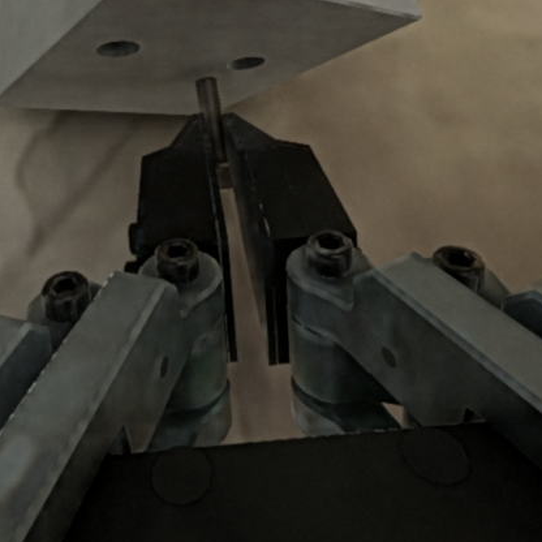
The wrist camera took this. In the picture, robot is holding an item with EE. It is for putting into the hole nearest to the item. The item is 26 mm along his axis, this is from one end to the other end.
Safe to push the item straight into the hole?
No. Move the item 1.00 cm right and 0.18 cm to the near side. Then guide it straight in.

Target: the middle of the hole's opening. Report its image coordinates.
(245, 63)

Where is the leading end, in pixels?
(206, 79)

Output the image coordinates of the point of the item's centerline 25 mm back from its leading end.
(221, 184)

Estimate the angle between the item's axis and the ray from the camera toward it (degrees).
74 deg

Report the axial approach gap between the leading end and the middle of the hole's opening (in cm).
0.19 cm

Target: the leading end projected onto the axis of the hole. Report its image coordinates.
(247, 71)

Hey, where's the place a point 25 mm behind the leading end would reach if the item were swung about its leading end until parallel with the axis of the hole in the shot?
(221, 184)

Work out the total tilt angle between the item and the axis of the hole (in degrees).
1 deg
